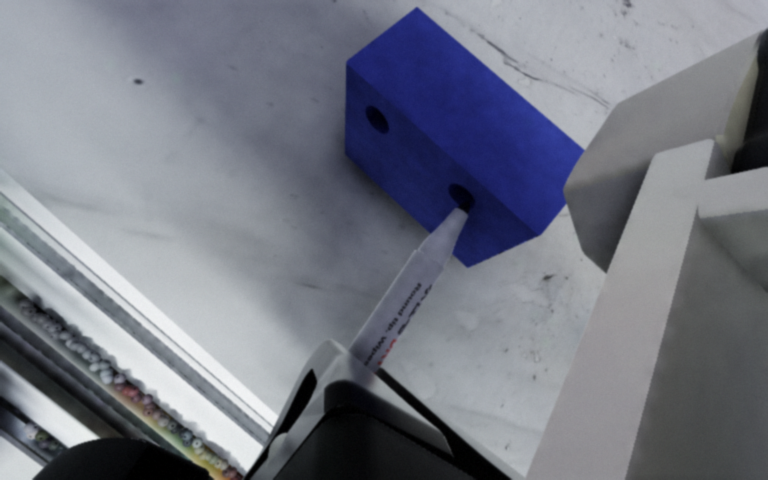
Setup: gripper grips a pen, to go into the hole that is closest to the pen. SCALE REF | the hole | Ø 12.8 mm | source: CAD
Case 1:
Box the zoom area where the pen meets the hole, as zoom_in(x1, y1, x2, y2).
zoom_in(370, 180, 520, 330)
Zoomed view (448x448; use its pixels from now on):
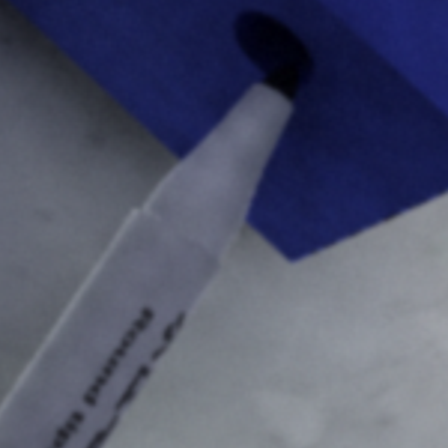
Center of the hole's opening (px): [273, 49]
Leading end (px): [295, 64]
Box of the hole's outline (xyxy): [233, 10, 314, 86]
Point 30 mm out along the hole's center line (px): [120, 210]
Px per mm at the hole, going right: 7.7
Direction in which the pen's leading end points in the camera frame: [0.57, -0.82, 0.10]
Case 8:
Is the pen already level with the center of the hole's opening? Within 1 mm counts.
Yes
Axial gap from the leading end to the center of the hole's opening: 0.0 mm
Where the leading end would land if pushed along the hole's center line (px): [295, 64]
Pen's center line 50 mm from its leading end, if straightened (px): [29, 348]
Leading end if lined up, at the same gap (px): [272, 49]
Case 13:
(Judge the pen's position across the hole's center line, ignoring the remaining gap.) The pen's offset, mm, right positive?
3.4 mm
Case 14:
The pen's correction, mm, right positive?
-3.4 mm
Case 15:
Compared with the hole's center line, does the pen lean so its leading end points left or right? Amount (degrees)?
Left, 9°
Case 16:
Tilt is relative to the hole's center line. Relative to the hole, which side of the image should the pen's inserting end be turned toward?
Right
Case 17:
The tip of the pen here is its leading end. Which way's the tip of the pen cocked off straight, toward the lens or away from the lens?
Toward
